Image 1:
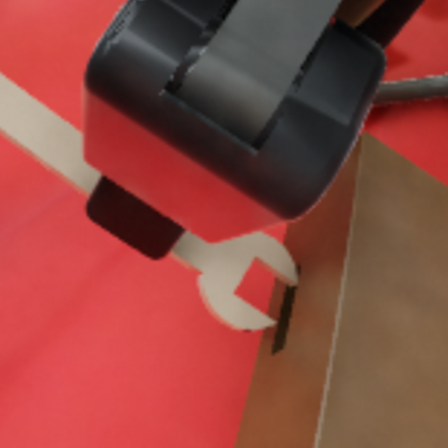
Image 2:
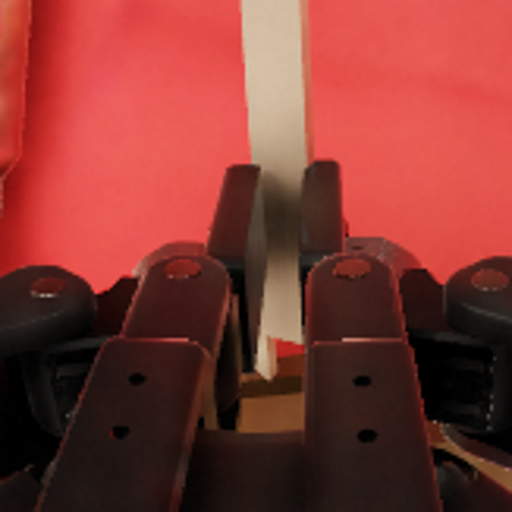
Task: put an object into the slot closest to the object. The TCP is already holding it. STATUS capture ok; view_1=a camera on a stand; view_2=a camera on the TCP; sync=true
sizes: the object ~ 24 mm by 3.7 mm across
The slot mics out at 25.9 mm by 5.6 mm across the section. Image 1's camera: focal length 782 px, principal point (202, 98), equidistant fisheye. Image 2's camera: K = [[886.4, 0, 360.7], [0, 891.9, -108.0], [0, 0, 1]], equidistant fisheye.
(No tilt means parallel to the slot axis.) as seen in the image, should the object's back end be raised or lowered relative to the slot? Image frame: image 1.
it should be lowered.
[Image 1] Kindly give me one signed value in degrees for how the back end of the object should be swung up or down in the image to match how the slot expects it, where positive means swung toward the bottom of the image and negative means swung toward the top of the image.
+5°
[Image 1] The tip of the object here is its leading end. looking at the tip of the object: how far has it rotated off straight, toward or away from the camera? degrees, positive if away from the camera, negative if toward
-7°
